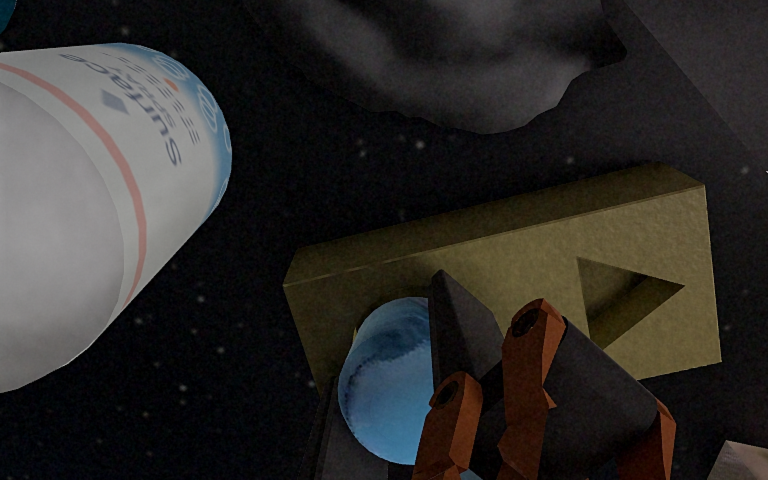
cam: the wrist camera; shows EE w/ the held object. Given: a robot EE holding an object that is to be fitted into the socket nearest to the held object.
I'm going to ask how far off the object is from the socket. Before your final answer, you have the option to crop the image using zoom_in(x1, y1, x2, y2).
zoom_in(350, 250, 570, 470)
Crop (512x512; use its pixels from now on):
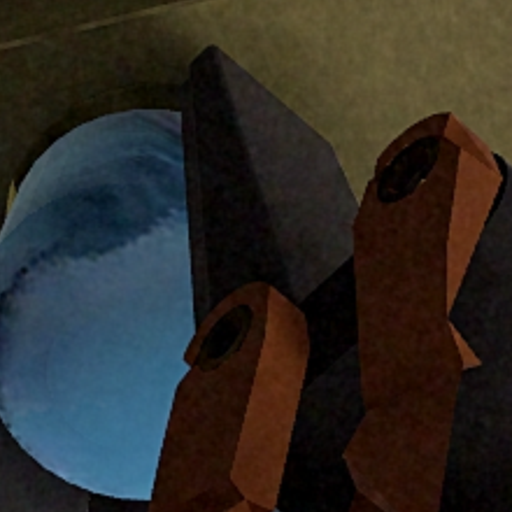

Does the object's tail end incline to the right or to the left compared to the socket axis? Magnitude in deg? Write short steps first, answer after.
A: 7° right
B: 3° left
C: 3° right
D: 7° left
Leading end at [155, 250]
30 mm back along its center line: [132, 365]
If it were straight, that would be at [165, 388]
The difference has a component of 31.8 px to the left
At about 9.11 px/mm, that's 31.8 / 9.11 = 3.5 mm
Its tail end leans asin(3.5 / 30) = 7° that way, so its leading end points to the right
=> D

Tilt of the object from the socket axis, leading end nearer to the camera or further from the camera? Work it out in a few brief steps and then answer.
Leading end at [155, 250]
30 mm back along its center line: [132, 365]
If it were straight, that would be at [165, 388]
The difference has a component of 23.9 px nearer to the camera
At about 7.78 px/mm, that's 23.9 / 7.78 = 3.1 mm
Its tail end leans asin(3.1 / 30) = 6° that way, so its leading end points further from the camera
=> Further
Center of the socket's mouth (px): [157, 222]
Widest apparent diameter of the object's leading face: 301 px
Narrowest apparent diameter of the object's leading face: 273 px
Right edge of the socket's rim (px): [309, 211]
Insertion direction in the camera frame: [0.01, -0.33, 0.94]
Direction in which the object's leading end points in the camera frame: [0.13, -0.24, 0.96]
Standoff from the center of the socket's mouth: 7.6 mm
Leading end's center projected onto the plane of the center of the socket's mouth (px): [152, 222]
